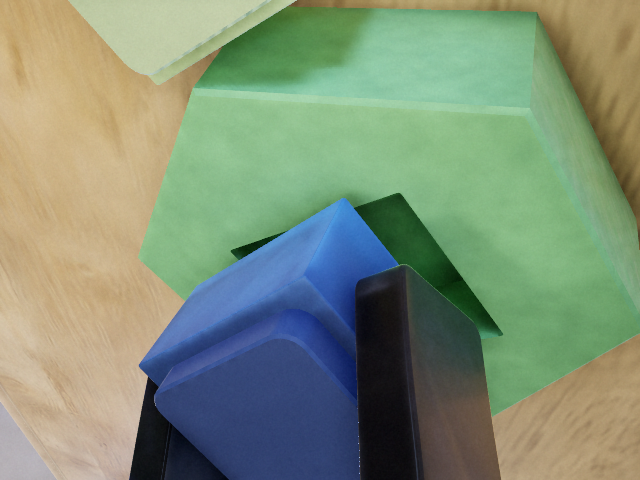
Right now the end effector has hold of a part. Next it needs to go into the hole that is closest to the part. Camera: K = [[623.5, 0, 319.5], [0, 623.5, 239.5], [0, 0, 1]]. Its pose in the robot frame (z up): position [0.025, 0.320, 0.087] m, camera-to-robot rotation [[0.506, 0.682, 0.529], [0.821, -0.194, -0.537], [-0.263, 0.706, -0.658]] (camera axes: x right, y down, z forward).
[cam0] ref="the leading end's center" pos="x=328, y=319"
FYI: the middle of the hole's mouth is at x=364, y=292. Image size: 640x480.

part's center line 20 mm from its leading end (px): x=288, y=415
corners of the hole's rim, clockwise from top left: x=229, y=250, x=400, y=191, x=504, y=335, x=339, y=363
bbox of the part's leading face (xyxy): [195, 195, 473, 414]
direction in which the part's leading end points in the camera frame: [0.27, -0.52, 0.81]
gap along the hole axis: 7 mm
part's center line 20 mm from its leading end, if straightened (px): x=291, y=435
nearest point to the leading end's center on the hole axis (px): x=354, y=326
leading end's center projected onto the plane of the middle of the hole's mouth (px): x=339, y=285

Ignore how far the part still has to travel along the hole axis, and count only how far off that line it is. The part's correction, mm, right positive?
4 mm

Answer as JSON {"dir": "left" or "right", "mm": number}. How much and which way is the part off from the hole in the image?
{"dir": "left", "mm": 4}

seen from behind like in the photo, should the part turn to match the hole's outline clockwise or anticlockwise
clockwise

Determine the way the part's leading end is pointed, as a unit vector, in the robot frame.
[0.21, -0.11, -0.97]

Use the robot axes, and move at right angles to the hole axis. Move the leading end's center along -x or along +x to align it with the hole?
+x

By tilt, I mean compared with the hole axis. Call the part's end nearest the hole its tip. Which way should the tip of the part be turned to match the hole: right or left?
Left

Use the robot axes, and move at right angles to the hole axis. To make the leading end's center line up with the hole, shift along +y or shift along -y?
+y

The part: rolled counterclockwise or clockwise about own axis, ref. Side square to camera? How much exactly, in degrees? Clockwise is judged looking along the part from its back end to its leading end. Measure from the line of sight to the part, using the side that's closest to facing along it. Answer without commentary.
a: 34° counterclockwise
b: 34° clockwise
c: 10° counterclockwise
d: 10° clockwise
b

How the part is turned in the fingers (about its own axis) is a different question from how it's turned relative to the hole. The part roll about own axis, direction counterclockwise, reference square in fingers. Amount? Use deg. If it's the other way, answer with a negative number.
+7

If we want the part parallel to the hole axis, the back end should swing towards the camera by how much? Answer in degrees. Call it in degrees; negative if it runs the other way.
-13

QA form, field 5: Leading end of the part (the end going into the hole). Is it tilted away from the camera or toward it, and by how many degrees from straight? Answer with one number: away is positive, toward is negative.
13°

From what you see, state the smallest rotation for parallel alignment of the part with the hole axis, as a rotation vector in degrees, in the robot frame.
[6, 12, 0]
